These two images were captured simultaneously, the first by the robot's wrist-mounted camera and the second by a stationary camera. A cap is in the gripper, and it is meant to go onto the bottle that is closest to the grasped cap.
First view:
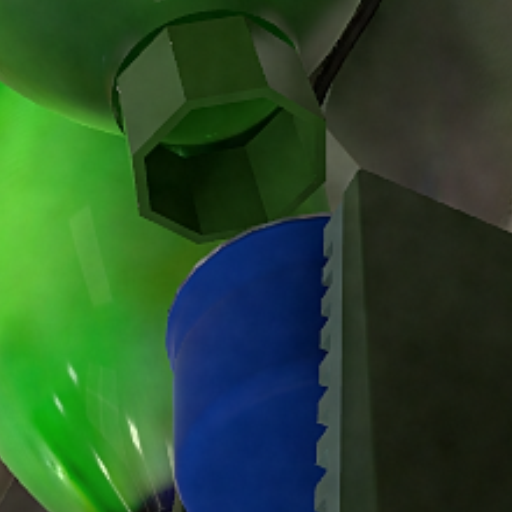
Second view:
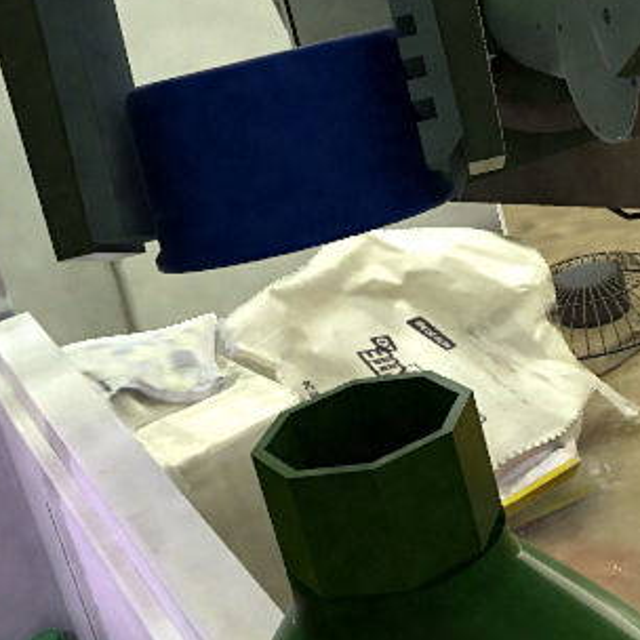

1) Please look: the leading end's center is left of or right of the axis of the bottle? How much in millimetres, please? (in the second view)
0 mm

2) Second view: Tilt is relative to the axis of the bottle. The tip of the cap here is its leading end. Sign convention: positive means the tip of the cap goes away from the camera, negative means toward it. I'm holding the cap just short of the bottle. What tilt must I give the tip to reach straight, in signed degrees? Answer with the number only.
10

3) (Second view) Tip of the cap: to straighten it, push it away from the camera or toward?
Away

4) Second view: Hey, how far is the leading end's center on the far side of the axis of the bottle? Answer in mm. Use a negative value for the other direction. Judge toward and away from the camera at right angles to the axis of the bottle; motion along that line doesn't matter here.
-4

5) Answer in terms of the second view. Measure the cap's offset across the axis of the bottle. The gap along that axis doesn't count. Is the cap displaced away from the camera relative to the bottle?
No
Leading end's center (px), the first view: x=317, y=328
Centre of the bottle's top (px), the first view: x=232, y=169
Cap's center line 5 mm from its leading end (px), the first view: x=322, y=366
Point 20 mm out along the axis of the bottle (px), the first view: x=269, y=295
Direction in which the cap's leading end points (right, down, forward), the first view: [-0.08, -0.50, 0.86]
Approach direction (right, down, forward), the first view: [-0.24, -0.55, 0.80]
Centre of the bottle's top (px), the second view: x=362, y=421
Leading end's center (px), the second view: x=309, y=229
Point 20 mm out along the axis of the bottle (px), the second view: x=315, y=255
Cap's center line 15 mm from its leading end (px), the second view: x=271, y=89
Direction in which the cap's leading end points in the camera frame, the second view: [0.23, 0.96, 0.14]
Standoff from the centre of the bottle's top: 24 mm
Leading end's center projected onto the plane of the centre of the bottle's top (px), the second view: x=366, y=436
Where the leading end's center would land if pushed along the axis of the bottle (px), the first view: x=265, y=172

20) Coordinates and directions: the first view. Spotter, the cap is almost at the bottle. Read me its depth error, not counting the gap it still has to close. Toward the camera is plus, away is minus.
-2 mm

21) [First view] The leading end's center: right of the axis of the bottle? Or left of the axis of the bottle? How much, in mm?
Right, 4 mm
